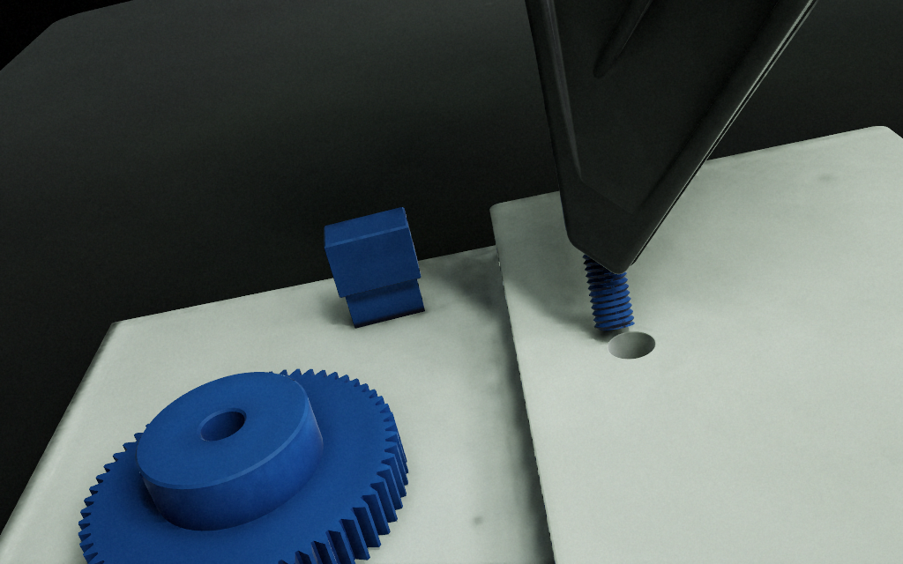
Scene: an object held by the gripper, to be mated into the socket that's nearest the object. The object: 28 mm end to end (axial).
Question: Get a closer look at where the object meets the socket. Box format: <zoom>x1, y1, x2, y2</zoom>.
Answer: <zoom>540, 220, 710, 390</zoom>
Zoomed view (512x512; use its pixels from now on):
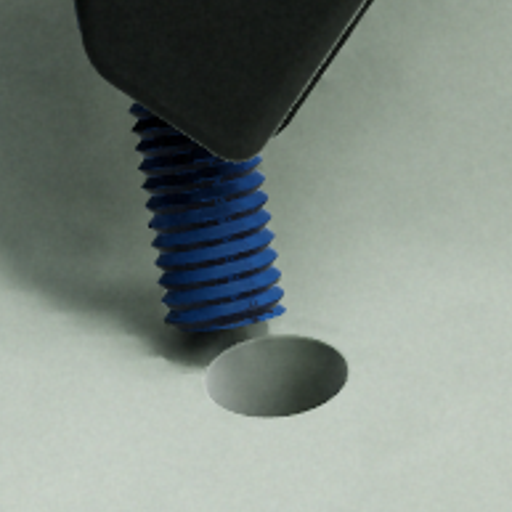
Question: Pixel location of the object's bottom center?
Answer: [226, 318]
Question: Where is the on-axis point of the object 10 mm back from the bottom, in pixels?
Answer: [201, 170]
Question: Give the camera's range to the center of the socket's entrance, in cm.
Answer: 18.2 cm
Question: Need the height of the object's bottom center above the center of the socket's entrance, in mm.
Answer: 2.3
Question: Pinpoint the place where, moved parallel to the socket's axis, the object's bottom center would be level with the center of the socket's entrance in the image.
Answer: [229, 347]
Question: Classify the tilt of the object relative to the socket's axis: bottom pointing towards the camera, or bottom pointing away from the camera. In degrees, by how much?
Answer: 24 degrees towards
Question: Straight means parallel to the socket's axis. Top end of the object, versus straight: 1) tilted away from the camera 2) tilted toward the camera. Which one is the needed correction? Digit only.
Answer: 2
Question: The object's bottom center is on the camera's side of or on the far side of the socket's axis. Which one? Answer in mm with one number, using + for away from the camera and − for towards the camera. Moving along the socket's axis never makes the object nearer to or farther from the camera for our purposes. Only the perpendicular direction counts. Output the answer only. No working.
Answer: +3.7
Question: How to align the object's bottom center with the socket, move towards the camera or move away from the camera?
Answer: Towards
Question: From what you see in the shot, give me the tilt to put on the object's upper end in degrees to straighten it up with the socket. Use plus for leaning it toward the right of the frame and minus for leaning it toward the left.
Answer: 2°
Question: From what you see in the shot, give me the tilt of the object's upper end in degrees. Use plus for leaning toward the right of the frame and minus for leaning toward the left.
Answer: -2°
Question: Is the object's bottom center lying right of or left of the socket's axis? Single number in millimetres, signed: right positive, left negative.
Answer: -2.7
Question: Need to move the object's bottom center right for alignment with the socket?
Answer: Yes
